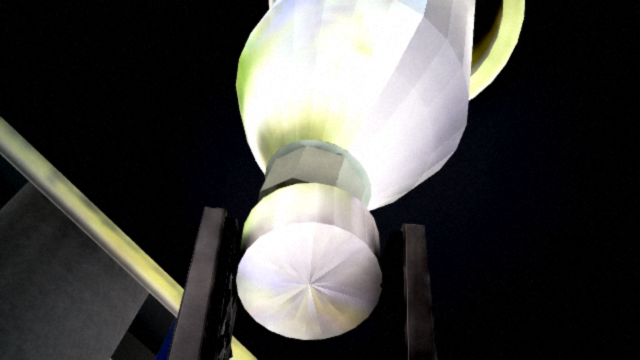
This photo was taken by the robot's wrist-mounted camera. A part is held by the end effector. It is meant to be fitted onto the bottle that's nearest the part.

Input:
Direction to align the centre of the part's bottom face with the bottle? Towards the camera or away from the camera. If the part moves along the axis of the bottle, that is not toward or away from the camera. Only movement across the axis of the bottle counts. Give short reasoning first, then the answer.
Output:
Leading end at (310, 237), bottle at (303, 221)
Gap along the axis ≈ 5.2 mm
Pushed straight on, it lands at (316, 221)
Its miss has a component of 4.3 px towards the camera
Scale that way ≈ 3.35 px/mm
Offset = 4.3 / 3.35 = 1.3 mm
Answer: Away

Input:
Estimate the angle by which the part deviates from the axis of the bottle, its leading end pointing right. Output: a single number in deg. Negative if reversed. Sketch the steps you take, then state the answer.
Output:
Leading end at (310, 237)
10 mm back along its center line: (309, 264)
If it were straight, that would be at (299, 269)
The difference has a component of 8.3 px right
At about 4.99 px/mm, that's 8.3 / 4.99 = 1.7 mm
Its tail end leans asin(1.7 / 10) = 10° that way, so its leading end points left
Answer: -10

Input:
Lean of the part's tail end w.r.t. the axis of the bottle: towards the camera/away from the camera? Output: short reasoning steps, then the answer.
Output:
If it were straight, the part would be seen about 44° from end-on
It's seen about 33° from end-on
Its tail end leans 44 - 33 = 11° towards the camera, so its leading end points away from the camera
Answer: Towards
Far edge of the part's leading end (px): (294, 287)
